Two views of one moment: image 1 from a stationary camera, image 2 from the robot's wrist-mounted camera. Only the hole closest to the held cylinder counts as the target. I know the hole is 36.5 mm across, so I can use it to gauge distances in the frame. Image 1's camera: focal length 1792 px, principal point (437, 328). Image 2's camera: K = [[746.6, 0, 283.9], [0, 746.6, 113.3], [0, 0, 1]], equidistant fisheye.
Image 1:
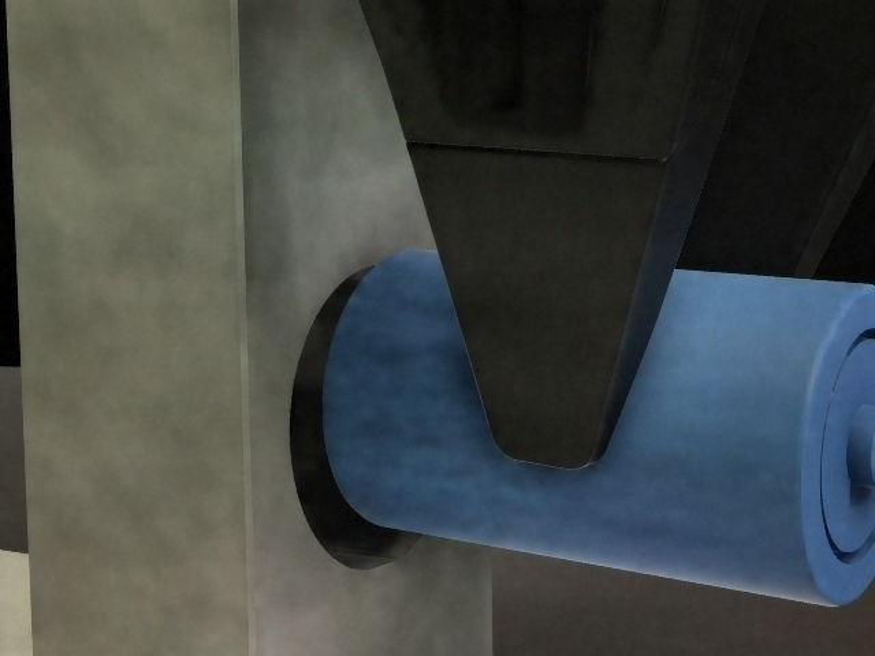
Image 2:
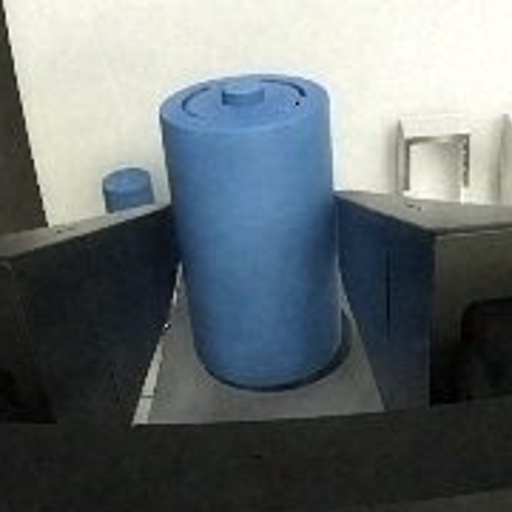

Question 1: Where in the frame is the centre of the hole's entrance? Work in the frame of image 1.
(380, 417)
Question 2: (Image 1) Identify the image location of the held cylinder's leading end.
(398, 387)
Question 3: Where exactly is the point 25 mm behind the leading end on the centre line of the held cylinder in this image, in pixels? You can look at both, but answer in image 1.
(581, 410)
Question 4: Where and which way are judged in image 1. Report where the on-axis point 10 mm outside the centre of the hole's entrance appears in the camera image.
(450, 422)
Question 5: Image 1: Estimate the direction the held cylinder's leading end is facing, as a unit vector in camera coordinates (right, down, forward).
[-0.84, -0.09, 0.54]
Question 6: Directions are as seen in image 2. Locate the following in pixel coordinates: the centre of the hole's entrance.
(275, 337)
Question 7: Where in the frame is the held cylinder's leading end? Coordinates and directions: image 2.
(268, 341)
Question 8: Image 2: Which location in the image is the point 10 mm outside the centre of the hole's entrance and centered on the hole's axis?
(270, 303)
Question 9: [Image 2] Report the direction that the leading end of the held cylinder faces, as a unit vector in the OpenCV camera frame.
[0.07, 0.94, 0.34]
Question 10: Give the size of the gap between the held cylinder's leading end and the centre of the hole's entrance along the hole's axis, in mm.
1.9 mm
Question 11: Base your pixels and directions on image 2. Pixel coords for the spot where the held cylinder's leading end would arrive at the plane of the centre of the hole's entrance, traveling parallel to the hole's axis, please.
(269, 347)
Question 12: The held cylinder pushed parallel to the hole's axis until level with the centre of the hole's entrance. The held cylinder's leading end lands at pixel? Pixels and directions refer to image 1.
(385, 386)
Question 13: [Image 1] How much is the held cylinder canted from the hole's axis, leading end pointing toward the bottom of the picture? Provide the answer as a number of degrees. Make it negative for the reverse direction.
-3.0
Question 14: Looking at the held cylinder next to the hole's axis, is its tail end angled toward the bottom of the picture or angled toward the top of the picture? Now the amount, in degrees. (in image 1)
down, 3.0°
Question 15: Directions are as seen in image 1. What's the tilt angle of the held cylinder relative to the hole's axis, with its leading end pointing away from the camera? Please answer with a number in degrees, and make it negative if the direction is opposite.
0.6
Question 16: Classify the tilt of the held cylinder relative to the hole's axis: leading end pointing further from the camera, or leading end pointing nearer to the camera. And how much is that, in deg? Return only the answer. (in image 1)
further, 0.6°
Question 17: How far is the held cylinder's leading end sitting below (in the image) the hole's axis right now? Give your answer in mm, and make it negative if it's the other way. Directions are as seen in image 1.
-3.8
